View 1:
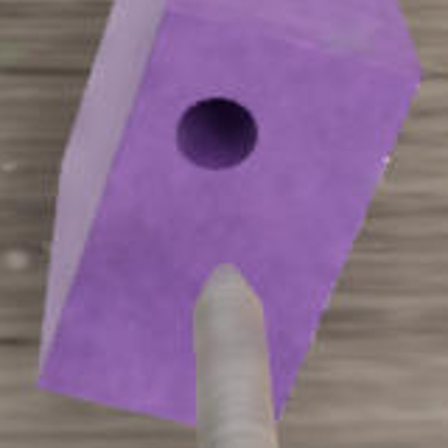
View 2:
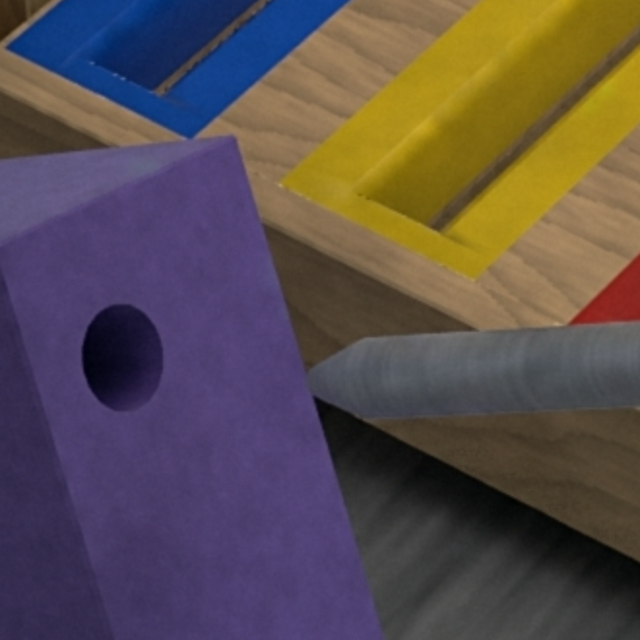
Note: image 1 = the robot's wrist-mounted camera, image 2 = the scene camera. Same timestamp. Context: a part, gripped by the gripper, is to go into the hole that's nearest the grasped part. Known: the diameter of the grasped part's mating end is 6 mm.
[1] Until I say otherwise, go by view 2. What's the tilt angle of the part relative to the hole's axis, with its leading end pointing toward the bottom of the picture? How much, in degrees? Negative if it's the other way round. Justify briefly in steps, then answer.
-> Leading end at x=313, y=381
30 mm back along its center line: x=607, y=365
If it were straight, that would be at x=606, y=363
The difference has a component of 2.7 px toward the bottom of the picture
At about 14.23 px/mm, that's 2.7 / 14.23 = 0.2 mm
Its back end leans asin(0.2 / 30) = 0° that way
Answer: 0

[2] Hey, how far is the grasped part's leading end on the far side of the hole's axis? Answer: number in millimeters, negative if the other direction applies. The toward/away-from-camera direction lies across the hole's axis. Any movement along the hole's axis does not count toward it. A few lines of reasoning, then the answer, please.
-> View 2: leading end at x=313, y=381, hole at x=122, y=357
View 1: leading end at x=224, y=271, hole at x=216, y=134
Let g be the gap along the axis, d the offset away from view 2's camera, and s the offset downward in view 2
s ≈ 2.7 mm
In view 2 it looks 13.9 mm out along the axis: 0.66 g + 0.75 d = 13.9
In view 1 it looks -0.2 mm across the axis (right is positive): 0.78 d - 0.63 s = -0.2
Solving: g = 18.9 mm, d = 1.9 mm
Answer: 1.9

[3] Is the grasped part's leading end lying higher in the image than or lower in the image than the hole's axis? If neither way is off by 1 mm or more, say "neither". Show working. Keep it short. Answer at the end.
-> Leading end at x=313, y=381, hole at x=122, y=357
Gap along the axis ≈ 18.8 mm
Pushed straight in, it lands at x=144, y=392
Its miss has a component of 36.1 px toward the bottom of the picture
Scale that way ≈ 13.16 px/mm
Offset = 36.1 / 13.16 = 2.7 mm
Answer: lower
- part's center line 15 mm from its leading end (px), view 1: x=233, y=380
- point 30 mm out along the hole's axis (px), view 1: x=230, y=315
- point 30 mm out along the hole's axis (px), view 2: x=397, y=338
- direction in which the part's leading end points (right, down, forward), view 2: [-0.72, 0.06, 0.69]
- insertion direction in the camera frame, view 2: [-0.71, 0.07, 0.70]
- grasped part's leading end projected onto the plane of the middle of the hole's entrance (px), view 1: x=217, y=163

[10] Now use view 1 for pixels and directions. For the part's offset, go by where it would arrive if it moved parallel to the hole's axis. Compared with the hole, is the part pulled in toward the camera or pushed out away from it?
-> Pushed out
